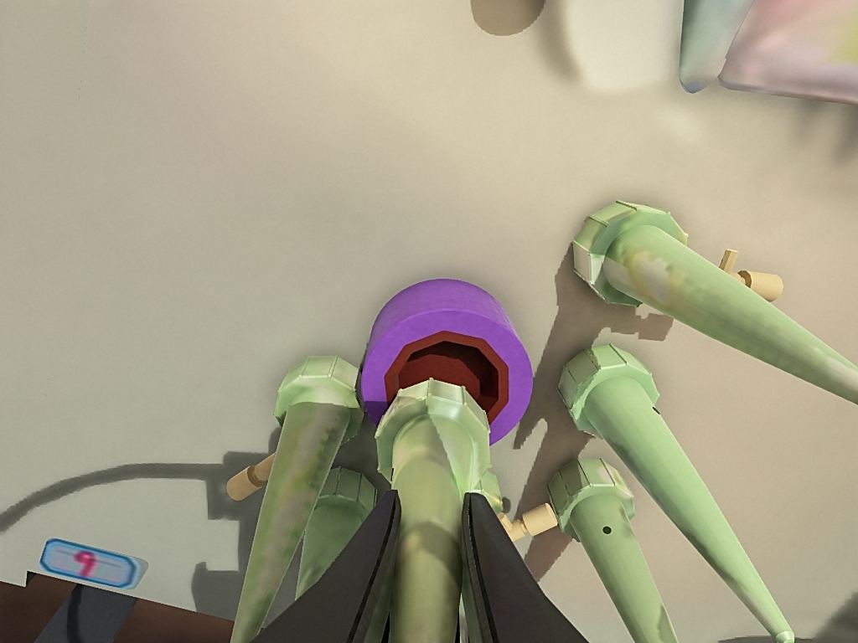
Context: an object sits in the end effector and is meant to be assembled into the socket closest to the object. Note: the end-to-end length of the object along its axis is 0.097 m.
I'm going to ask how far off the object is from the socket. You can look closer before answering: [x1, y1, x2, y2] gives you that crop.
[110, 113, 640, 643]
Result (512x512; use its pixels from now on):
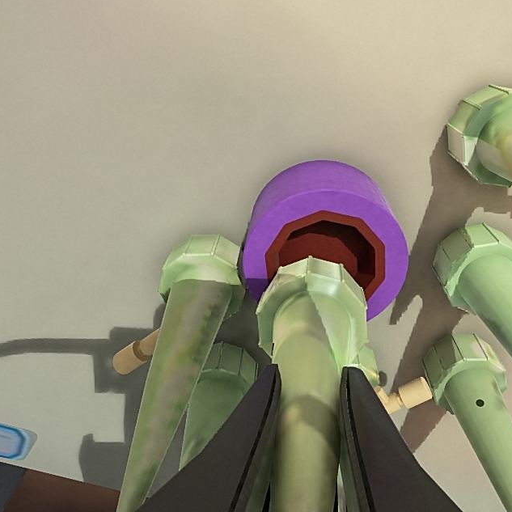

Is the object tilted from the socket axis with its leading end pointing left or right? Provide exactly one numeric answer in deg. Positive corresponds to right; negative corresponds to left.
2

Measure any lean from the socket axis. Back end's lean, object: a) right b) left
b

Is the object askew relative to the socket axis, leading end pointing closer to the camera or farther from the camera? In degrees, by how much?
14° farther

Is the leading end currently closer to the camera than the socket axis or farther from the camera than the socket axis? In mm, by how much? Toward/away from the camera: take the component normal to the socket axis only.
8.1 mm farther

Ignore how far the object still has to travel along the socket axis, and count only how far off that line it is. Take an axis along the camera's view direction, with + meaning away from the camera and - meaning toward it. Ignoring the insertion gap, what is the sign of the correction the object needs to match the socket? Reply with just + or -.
-

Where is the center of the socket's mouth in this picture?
x=325, y=266

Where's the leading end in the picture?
x=313, y=305

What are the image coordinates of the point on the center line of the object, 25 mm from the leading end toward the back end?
x=311, y=343

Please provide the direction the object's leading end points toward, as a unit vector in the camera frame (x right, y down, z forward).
[0.03, -0.16, 0.99]

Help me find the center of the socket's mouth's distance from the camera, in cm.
14.4 cm

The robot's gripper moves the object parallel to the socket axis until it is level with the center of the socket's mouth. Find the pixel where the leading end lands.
x=312, y=289

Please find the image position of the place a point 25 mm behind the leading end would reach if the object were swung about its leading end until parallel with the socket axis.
x=317, y=364
